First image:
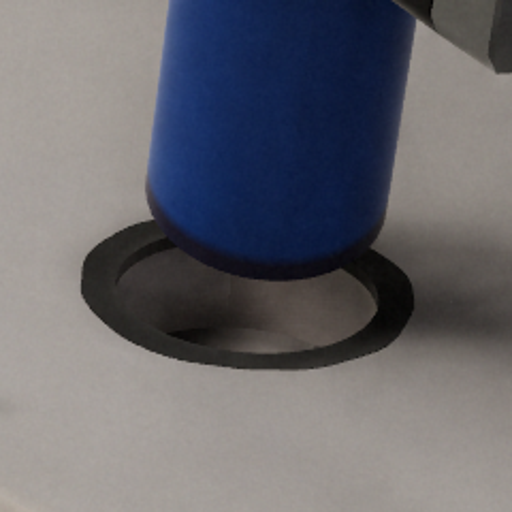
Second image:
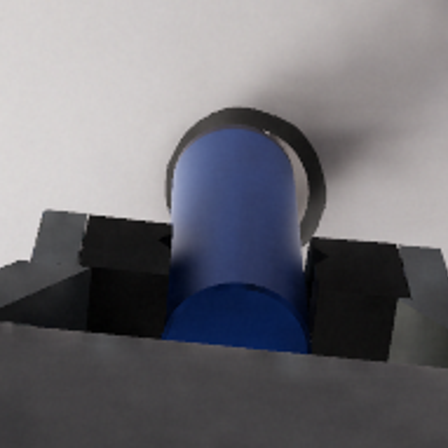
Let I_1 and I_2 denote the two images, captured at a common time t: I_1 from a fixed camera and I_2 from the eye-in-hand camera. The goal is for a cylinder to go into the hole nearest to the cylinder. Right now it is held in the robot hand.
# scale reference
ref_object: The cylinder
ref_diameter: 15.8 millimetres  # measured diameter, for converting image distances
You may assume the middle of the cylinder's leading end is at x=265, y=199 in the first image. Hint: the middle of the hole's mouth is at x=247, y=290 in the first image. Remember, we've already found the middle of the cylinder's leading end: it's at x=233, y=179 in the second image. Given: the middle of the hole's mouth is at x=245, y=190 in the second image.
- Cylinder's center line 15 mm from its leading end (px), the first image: x=289, y=32
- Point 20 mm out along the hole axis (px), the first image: x=271, y=14
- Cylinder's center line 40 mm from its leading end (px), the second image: x=235, y=314
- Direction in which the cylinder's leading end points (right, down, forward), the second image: [0.04, -0.38, 0.92]
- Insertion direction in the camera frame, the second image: [0.24, -0.14, 0.96]
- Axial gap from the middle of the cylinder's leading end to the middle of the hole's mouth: 5.6 mm
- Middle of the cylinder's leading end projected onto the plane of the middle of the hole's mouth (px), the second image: x=241, y=174
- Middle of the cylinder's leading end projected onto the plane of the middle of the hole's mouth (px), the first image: x=258, y=276

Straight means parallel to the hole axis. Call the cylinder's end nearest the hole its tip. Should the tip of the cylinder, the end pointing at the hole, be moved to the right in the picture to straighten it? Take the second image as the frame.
Yes

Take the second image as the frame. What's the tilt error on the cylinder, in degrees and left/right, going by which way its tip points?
11° left

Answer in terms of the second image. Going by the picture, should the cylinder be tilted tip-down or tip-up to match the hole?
tip-down

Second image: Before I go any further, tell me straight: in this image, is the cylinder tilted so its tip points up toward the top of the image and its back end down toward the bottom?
Yes

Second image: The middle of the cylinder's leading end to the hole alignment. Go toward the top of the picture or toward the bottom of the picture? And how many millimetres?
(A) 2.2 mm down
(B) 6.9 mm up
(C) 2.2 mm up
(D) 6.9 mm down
A

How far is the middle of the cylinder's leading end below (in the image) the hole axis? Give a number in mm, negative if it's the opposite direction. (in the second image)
-2.2
